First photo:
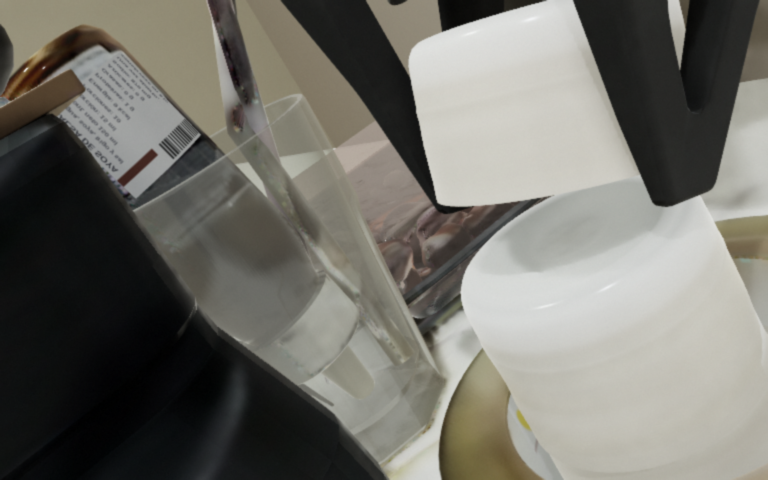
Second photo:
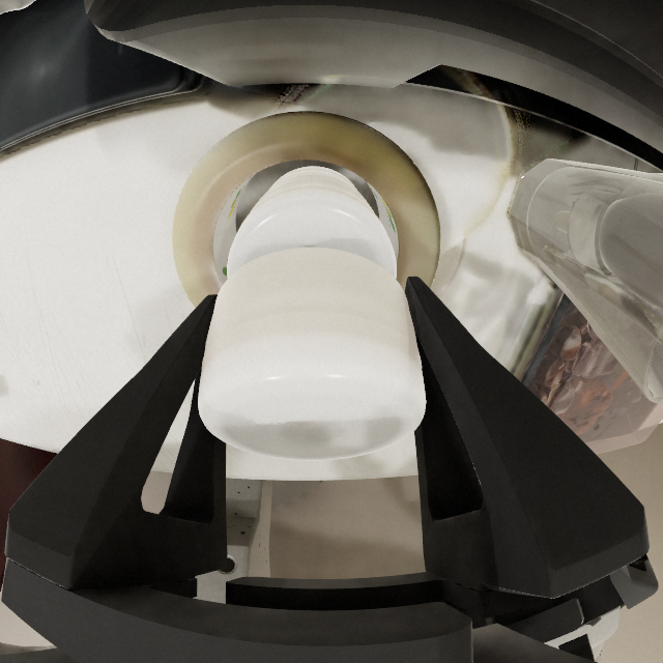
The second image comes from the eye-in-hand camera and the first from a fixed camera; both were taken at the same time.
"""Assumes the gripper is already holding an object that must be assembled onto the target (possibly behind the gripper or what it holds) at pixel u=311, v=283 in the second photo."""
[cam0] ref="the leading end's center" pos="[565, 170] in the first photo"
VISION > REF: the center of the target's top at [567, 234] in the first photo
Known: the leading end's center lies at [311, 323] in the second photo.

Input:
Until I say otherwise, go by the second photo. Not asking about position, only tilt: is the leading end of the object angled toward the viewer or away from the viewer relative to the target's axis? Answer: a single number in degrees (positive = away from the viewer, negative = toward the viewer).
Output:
-19

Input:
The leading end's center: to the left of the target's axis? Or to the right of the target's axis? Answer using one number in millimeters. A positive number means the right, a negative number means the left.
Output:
0.1

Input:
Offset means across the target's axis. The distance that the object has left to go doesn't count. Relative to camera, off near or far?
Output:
Far

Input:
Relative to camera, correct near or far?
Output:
Near
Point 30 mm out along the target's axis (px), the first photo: [502, 108]
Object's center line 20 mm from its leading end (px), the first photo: [545, 73]
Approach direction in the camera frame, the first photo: [0.49, 0.81, 0.31]
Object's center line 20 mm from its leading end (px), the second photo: [311, 388]
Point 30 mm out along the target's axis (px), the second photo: [311, 344]
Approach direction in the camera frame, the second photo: [-0.05, -0.56, 0.83]
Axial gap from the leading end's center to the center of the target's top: 11.1 mm
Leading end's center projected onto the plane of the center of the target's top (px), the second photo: [311, 304]
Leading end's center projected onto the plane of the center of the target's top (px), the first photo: [587, 215]

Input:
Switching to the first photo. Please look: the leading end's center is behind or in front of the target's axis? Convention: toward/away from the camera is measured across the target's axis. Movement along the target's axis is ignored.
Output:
Behind

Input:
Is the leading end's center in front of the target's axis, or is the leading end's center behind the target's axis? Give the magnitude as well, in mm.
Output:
Behind, 4.2 mm

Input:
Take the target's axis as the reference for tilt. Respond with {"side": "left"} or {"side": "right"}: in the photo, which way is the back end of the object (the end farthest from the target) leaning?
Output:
{"side": "right"}

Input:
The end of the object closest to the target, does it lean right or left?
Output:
It leans left.
